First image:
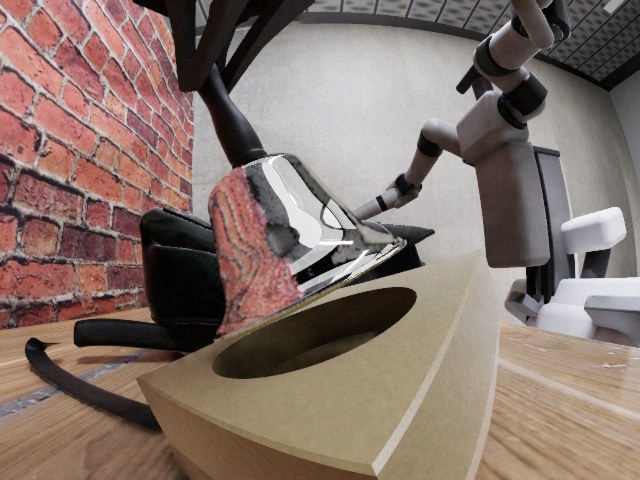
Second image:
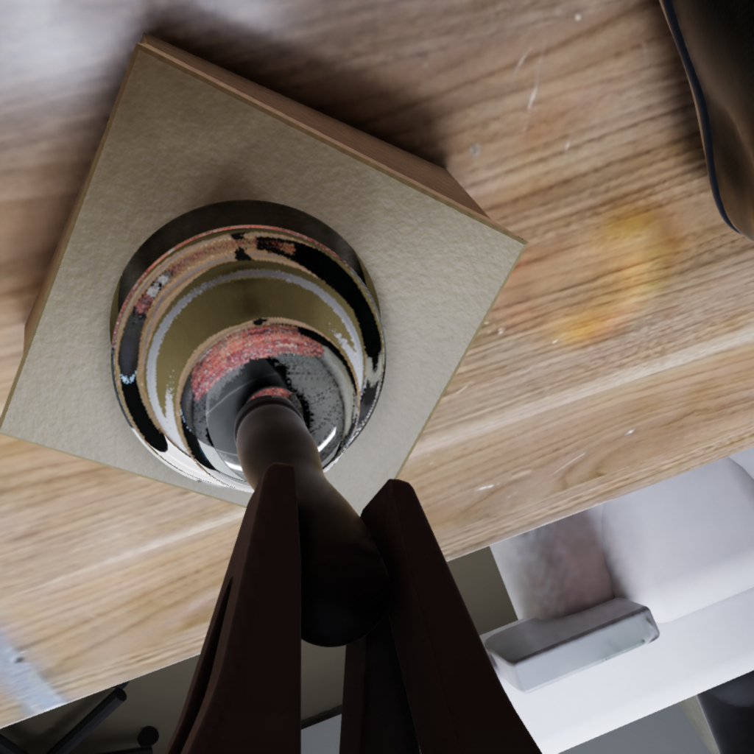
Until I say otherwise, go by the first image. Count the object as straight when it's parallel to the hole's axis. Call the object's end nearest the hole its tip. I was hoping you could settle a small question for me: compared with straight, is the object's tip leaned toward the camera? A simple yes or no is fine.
Yes
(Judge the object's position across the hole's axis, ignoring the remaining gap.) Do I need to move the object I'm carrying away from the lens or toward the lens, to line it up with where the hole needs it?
I need to move it away from the lens.
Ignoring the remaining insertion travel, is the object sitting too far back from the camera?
No.
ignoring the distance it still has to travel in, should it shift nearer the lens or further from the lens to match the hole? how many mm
further from the lens, 0.9 mm
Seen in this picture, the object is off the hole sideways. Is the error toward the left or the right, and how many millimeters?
Toward the right, 4.0 mm
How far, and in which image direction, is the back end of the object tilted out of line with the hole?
7° to the left
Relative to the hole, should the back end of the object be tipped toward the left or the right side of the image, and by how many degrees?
Toward the right side, 7 degrees
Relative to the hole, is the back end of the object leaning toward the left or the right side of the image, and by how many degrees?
Toward the left side, 7 degrees
